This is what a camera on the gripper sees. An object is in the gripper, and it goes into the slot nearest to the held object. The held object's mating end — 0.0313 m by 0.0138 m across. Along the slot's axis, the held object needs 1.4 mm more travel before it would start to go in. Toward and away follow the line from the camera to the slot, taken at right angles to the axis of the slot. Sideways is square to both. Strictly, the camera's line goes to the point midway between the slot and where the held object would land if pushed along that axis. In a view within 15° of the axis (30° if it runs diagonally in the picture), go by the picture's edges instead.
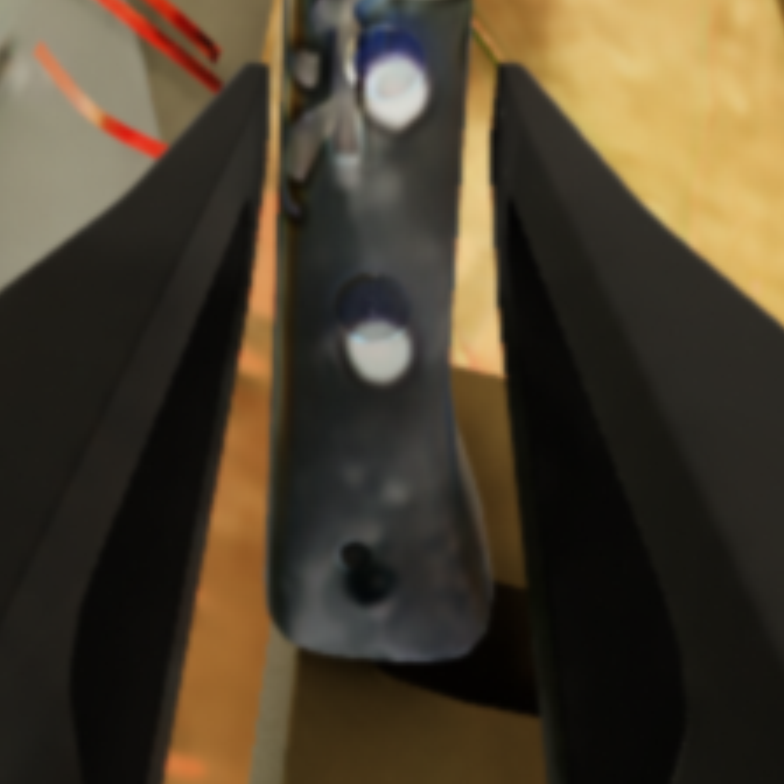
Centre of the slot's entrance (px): (482, 638)
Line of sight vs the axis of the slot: 38.6 degrees
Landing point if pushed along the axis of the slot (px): (356, 633)
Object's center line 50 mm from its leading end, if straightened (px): (436, 298)
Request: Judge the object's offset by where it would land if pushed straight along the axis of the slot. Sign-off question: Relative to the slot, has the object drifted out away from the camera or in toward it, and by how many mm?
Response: In toward the camera, 8 mm
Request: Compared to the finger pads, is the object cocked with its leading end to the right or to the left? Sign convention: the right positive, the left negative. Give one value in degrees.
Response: -5.3
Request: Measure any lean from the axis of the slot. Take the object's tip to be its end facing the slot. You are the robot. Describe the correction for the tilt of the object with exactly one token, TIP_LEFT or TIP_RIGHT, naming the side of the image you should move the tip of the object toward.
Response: TIP_LEFT
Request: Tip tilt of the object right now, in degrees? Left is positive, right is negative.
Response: -3.6°
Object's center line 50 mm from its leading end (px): (411, 289)
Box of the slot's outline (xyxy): [365, 559, 604, 722]
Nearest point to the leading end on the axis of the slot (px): (484, 630)
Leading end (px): (358, 624)
